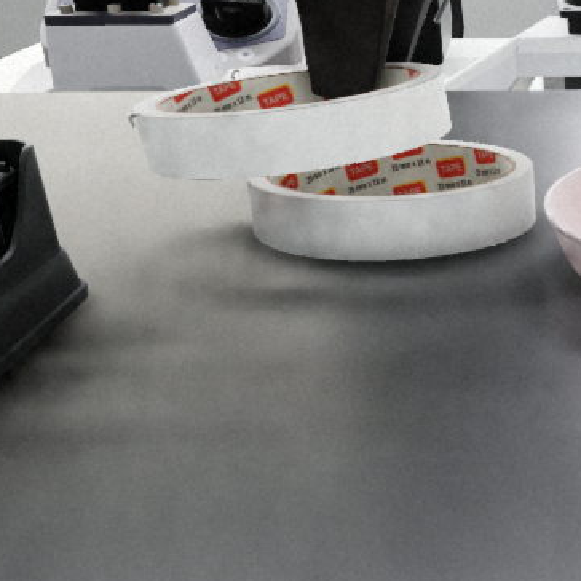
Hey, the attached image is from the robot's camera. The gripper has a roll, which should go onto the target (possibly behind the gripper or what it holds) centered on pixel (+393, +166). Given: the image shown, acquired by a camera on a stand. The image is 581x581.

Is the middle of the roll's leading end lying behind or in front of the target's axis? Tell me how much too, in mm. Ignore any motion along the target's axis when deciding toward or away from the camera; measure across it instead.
Hard to tell from this view: probably between 8.0 mm in front and 2.0 mm behind. I'd look again from closer, or from another side.
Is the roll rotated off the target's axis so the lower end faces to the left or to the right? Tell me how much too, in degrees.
6 degrees right
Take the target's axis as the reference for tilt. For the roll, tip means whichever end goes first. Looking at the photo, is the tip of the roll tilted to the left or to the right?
To the right.
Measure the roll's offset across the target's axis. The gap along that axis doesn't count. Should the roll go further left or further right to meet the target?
right
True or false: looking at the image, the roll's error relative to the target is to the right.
False
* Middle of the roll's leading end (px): (304, 145)
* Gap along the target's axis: 9.3 mm
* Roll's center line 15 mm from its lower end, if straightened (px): (298, 96)
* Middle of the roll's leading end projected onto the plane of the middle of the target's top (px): (308, 174)
